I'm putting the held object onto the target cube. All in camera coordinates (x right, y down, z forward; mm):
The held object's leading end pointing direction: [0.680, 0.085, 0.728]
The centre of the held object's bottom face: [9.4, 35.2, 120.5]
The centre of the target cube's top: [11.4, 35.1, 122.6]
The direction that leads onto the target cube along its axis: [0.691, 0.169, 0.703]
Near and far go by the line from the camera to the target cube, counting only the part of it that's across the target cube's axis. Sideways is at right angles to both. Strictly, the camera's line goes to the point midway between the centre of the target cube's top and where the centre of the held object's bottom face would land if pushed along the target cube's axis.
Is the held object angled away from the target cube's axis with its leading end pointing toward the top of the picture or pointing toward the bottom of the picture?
up

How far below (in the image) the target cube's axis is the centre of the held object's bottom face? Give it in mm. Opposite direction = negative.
0.6

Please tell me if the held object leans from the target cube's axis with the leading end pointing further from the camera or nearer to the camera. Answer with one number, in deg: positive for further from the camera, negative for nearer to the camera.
0
